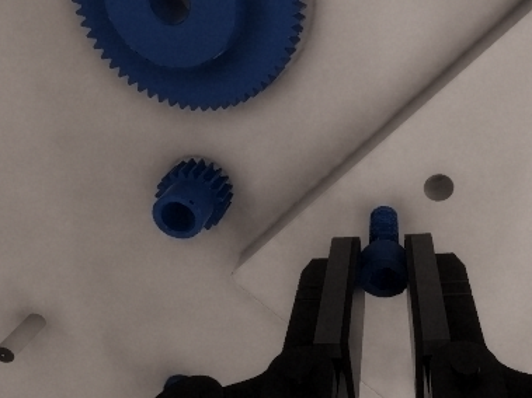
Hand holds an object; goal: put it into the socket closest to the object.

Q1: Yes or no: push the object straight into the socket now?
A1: No. Tilt the object's tail end 4° nearer to the camera, pivoting on its leading end. Shift the object 17.1 mm to the right and 5.2 mm nearer to the camera. Then guide it straight in.

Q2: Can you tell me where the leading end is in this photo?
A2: (383, 216)

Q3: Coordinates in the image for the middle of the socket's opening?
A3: (438, 188)

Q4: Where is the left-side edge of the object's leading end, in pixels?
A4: (369, 217)

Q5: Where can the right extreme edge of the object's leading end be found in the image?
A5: (397, 215)

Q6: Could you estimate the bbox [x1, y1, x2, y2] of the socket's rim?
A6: [423, 174, 453, 201]

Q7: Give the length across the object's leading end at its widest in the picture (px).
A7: 28

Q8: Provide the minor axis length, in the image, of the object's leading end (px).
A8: 23

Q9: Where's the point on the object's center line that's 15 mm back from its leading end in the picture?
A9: (383, 246)

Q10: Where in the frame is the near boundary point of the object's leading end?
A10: (382, 204)

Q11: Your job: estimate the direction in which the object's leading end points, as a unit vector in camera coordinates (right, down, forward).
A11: [0.04, -0.51, 0.86]

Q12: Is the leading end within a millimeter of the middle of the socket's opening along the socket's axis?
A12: No

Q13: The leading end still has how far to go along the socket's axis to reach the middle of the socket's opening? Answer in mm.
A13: 6.3 mm

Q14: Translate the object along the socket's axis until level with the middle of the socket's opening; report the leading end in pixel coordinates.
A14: (384, 206)

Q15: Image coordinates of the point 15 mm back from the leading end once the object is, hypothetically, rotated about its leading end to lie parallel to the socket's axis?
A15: (382, 243)

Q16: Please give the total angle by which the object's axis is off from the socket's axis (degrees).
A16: 4
